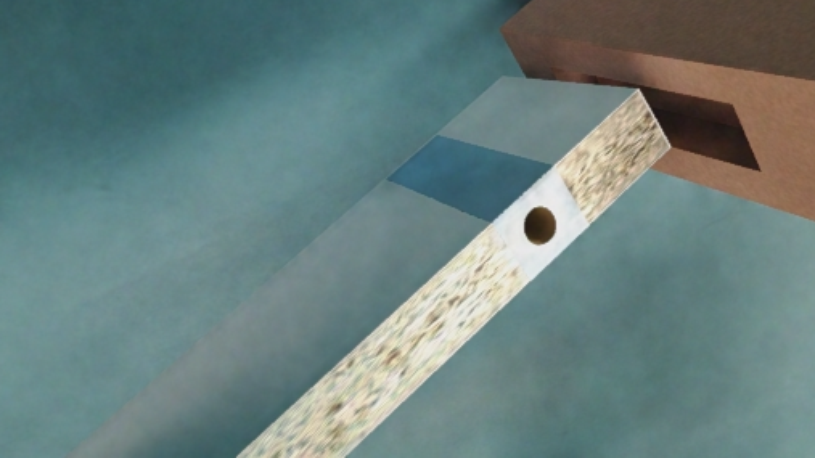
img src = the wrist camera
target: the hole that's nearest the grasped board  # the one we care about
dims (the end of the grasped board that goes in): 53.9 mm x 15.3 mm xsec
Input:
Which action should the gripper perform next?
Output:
Turn the grasped board 7° clockwise, as seen from its rear end. Move the grasped board 11.5 mm toward the bottom of the picture and 7.8 mm to the near side. Then guide it straight in.
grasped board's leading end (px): (577, 107)
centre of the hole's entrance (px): (644, 113)
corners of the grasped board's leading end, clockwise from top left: (502, 75), (638, 88), (671, 146), (531, 121)
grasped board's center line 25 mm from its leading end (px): (501, 175)
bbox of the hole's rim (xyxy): [549, 66, 761, 172]
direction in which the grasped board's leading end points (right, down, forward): [0.74, -0.64, 0.20]
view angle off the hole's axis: 63°
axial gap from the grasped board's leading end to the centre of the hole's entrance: 6.7 mm
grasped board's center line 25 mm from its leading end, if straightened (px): (502, 176)
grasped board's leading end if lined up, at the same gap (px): (624, 133)
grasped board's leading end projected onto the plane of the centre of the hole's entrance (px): (597, 89)
